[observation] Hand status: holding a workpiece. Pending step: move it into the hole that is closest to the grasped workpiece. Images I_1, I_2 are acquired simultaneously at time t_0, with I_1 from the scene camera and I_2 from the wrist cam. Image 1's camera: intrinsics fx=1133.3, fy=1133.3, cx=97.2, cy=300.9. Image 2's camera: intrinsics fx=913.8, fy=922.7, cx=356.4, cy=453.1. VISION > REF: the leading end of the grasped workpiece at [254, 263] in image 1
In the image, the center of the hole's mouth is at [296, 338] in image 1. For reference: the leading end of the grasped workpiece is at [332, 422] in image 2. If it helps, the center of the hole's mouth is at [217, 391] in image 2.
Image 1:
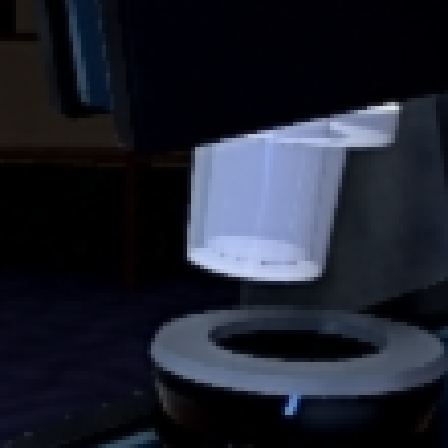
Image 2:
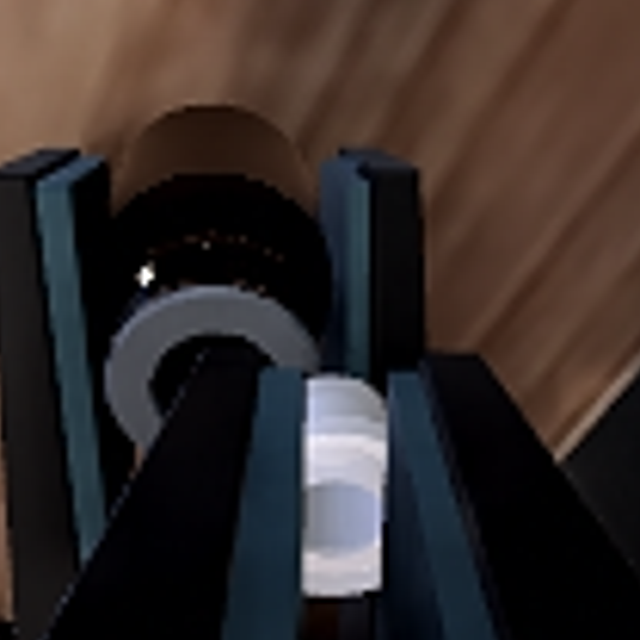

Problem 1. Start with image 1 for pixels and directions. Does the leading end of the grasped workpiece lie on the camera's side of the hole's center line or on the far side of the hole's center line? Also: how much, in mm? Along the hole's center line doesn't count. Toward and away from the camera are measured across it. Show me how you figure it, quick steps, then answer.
Image 1: leading end at [254, 263], hole at [296, 338]
Image 2: leading end at [332, 422], hole at [217, 391]
Let g be the gap along the axis, d the offset away from image 1's camera, and s the offset to the right in image 1
s ≈ -3.0 mm
In image 1 it looks 5.4 mm out along the axis: 0.97 g + 0.24 d + 0.01 s = 5.4
In image 2 it looks 10.0 mm across the axis (right is positive): 0.91 d - 0.41 s = 10.0
Solving: g = 3.2 mm, d = 9.6 mm
Answer: far side, 9.6 mm

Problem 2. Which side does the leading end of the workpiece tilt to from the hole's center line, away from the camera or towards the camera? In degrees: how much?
away, 3°

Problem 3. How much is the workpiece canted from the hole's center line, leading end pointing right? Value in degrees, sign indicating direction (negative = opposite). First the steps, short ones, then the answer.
Leading end at [254, 263]
10 mm back along its center line: [272, 127]
If it were straight, that would be at [258, 125]
The difference has a component of 14.8 px right
At about 14.2 px/mm, that's 14.8 / 14.2 = 1.0 mm
Its back end leans asin(1.0 / 10) = 6° that way, so its leading end points left
Answer: -6

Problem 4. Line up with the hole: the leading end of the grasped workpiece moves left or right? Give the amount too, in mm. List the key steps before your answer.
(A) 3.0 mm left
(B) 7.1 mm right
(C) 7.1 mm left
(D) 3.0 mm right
Leading end at [254, 263], hole at [296, 338]
Gap along the axis ≈ 3.1 mm
Pushed straight in, it lands at [253, 305]
Its miss has a component of 43.9 px left
Scale that way ≈ 14.53 px/mm
Offset = 43.9 / 14.53 = 3.0 mm
Answer: D
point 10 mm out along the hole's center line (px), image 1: [302, 185]
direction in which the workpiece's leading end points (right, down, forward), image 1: [-0.09, 0.96, 0.28]
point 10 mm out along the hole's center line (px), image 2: [217, 458]
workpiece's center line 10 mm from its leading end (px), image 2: [334, 500]
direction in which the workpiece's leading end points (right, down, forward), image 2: [-0.04, -0.64, 0.77]
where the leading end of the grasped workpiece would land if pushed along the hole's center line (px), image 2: [328, 403]

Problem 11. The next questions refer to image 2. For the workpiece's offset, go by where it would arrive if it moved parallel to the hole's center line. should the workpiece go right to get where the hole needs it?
no
